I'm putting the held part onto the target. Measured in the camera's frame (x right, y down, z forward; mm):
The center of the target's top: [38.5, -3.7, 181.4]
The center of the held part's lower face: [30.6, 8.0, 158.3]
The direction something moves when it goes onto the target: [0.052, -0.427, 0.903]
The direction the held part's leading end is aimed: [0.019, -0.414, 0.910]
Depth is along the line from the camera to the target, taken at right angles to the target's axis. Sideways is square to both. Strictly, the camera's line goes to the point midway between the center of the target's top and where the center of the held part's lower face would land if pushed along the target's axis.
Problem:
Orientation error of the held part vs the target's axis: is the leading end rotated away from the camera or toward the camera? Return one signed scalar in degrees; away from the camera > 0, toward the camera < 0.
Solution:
0.1
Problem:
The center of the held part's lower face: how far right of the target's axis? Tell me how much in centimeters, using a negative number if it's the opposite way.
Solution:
-0.64
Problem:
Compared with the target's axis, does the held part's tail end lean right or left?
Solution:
Right
